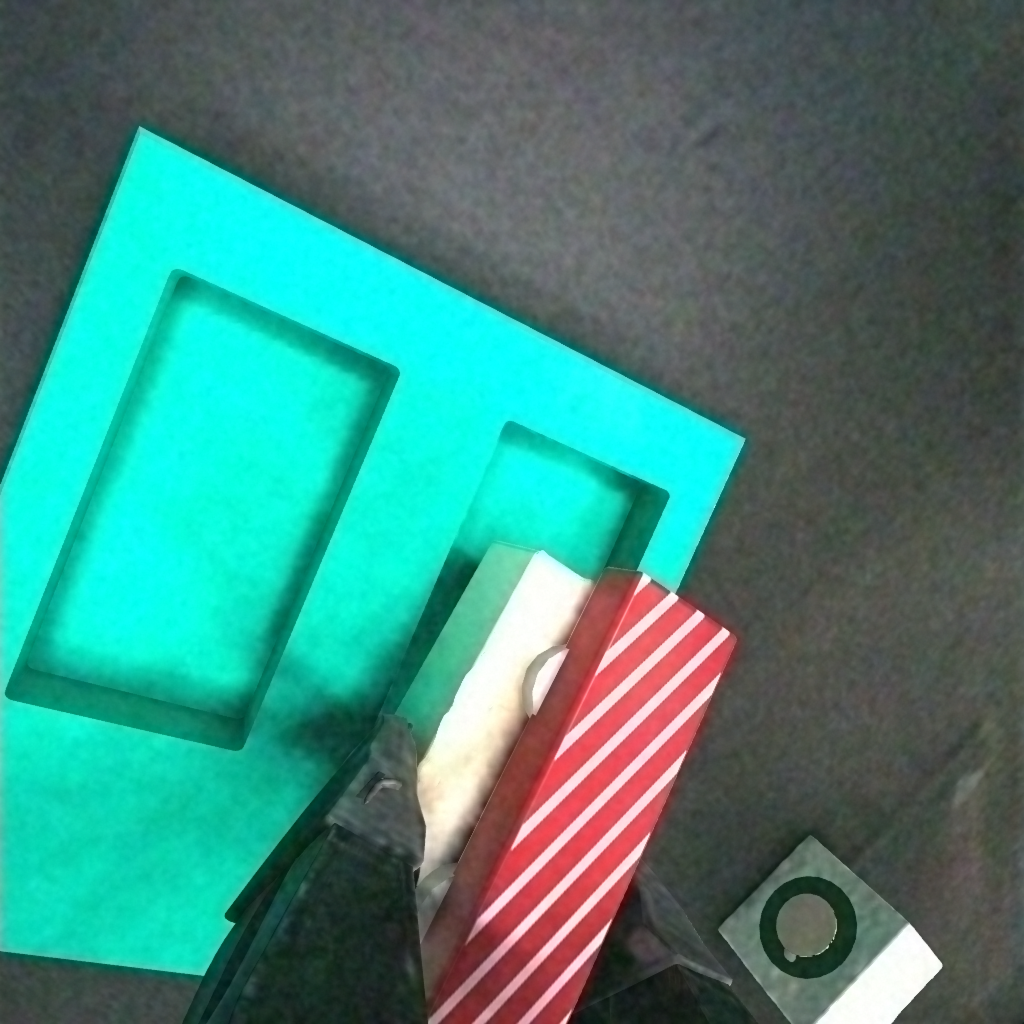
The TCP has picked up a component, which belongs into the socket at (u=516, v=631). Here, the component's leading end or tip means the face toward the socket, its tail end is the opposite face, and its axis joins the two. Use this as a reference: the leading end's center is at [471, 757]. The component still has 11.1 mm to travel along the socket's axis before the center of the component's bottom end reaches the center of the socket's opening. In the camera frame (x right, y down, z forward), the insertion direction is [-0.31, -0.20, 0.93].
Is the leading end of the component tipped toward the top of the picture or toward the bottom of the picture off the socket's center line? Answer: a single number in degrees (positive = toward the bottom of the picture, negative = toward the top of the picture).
+11

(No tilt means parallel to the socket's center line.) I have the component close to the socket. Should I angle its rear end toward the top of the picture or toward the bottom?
Bottom

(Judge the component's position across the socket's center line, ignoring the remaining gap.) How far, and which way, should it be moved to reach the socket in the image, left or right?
12 mm right

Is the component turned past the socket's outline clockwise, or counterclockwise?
clockwise

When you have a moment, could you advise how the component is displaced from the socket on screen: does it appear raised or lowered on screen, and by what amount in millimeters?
Lowered, 18 mm

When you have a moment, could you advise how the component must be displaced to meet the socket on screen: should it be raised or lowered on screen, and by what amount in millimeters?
Raised, 18 mm

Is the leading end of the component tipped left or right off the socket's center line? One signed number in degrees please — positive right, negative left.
-7

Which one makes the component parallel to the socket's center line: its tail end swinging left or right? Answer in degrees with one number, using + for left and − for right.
+7
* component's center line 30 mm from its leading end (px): [550, 818]
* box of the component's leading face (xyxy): [285, 542, 593, 975]
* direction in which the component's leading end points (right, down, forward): [-0.43, 0.00, 0.90]
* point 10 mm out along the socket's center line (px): [534, 650]
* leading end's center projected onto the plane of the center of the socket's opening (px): [456, 728]
